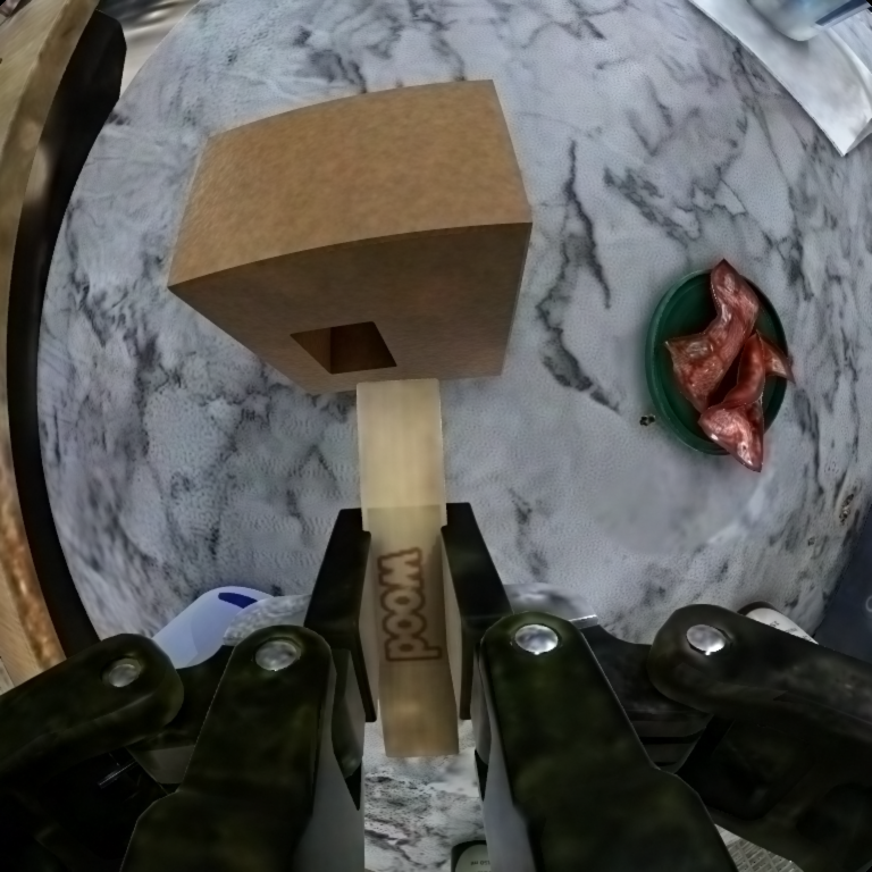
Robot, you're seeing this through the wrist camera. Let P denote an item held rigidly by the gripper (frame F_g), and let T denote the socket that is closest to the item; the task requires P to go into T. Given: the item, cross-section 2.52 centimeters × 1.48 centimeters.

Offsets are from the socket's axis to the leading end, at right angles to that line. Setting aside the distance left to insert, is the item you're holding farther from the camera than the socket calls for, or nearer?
Nearer
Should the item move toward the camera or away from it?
away
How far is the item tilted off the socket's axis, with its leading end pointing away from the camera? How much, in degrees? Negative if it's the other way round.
-4.7
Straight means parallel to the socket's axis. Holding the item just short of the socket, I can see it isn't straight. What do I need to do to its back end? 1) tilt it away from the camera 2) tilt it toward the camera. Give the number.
2
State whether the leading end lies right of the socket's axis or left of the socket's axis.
Right
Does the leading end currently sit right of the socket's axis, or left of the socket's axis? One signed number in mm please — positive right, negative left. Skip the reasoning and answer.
+11.2
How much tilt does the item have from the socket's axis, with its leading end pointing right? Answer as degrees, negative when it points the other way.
+0.5
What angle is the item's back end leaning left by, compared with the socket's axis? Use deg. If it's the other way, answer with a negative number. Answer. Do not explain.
+0.5
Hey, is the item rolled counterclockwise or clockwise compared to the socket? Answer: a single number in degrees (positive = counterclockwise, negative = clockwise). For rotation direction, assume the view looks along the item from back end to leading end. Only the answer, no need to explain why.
-6.6
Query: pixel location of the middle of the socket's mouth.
(348, 351)
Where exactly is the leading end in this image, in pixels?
(400, 393)
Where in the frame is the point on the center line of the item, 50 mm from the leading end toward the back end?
(414, 631)
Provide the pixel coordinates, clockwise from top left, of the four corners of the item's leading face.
(355, 382), (438, 377), (434, 402), (372, 405)
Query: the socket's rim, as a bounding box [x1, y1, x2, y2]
[288, 321, 397, 374]
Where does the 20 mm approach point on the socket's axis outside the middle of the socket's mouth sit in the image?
(350, 432)
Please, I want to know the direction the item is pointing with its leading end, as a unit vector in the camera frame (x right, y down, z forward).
[-0.06, -0.99, 0.09]
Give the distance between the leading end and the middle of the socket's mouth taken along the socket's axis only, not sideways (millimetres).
15.0 mm
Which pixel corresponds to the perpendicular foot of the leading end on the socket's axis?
(350, 411)
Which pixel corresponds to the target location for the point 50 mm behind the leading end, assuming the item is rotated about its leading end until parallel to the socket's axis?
(418, 637)
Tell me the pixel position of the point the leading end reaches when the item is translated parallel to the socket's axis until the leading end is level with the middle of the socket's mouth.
(397, 327)
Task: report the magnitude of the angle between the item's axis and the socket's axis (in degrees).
4.7°
